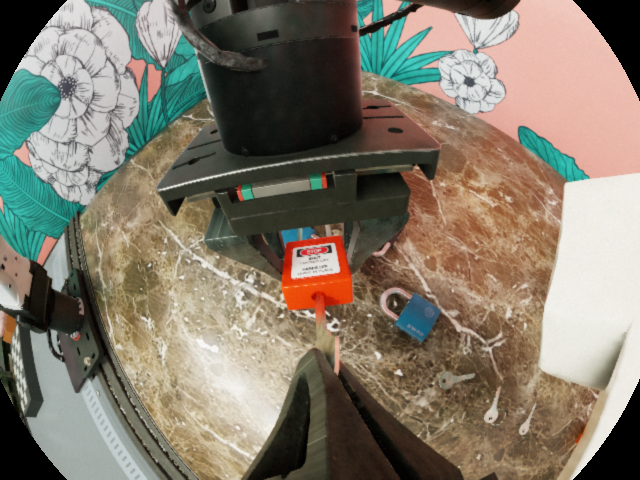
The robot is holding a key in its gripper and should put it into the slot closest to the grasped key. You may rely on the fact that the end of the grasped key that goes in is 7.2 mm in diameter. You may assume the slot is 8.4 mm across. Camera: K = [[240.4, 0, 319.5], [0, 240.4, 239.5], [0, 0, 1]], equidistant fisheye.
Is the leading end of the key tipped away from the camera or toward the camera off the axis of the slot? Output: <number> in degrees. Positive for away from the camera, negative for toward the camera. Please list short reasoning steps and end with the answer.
Leading end at (318, 296)
30 mm back along its center line: (322, 337)
If it were straight, that would be at (322, 341)
The difference has a component of 3.5 px toward the camera
At about 1.16 px/mm, that's 3.5 / 1.16 = 3.0 mm
Its back end leans asin(3.0 / 30) = 6° that way, so its leading end points away from the camera
Answer: 6

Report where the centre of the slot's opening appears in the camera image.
(318, 296)

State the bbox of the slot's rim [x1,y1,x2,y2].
[311, 291, 325, 301]

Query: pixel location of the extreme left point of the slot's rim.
(310, 296)

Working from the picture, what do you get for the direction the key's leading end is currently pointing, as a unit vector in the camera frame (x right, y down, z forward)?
[-0.06, -0.45, 0.89]

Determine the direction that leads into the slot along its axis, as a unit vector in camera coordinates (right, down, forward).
[-0.06, -0.54, 0.84]

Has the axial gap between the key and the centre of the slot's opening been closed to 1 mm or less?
yes

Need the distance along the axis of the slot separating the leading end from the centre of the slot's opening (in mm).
0.7

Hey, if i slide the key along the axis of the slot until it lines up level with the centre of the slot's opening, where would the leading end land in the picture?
(318, 296)
